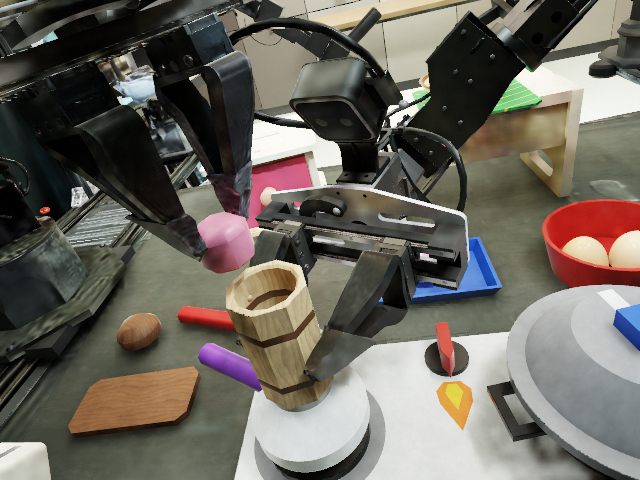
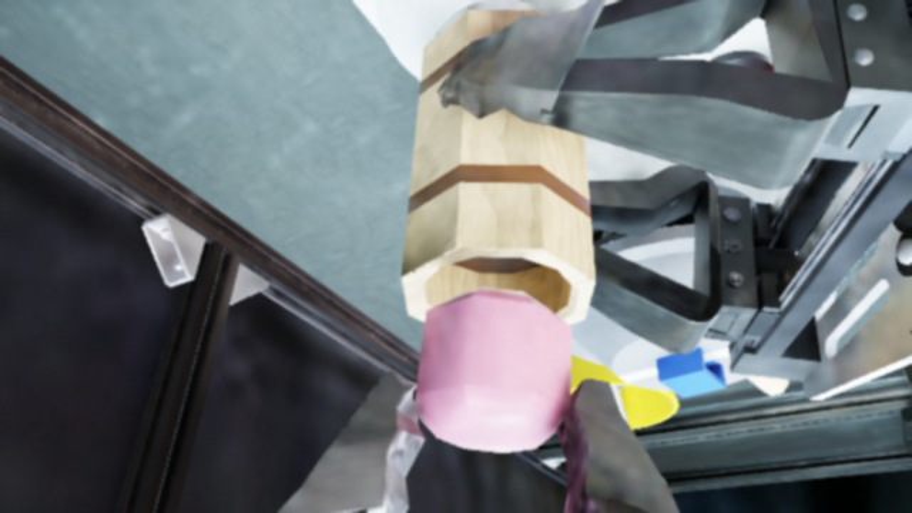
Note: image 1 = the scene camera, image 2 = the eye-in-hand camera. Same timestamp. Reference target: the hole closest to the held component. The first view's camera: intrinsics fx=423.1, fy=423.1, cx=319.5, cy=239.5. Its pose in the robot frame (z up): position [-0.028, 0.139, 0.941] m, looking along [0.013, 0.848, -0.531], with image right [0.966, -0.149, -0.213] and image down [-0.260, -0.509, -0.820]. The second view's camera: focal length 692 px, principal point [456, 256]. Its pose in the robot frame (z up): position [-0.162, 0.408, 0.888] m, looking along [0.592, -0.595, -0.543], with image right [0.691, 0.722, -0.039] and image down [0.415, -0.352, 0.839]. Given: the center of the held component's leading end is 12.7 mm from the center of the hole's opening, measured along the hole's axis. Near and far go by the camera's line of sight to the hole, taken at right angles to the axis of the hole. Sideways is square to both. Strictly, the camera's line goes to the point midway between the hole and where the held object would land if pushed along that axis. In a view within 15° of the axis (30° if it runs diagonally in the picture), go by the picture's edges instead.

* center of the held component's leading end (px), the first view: [232, 260]
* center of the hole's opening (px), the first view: [265, 286]
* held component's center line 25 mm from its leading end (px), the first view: [215, 223]
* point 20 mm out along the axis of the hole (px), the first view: [253, 255]
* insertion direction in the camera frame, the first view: [0.21, 0.82, 0.53]
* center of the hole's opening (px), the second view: [496, 299]
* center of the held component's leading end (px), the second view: [497, 310]
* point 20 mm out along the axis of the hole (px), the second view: [495, 382]
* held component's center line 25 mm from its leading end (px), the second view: [488, 437]
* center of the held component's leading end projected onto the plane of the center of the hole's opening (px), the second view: [498, 255]
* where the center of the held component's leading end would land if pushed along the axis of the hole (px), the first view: [239, 279]

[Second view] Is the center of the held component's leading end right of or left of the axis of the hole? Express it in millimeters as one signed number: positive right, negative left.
0.3

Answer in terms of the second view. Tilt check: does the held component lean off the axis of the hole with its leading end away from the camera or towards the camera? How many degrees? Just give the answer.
towards, 2 degrees

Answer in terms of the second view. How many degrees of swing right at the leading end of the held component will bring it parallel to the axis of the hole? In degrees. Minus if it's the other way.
-3

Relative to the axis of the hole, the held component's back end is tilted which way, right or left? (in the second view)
left

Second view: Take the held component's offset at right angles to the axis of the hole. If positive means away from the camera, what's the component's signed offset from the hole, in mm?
-18.4 mm
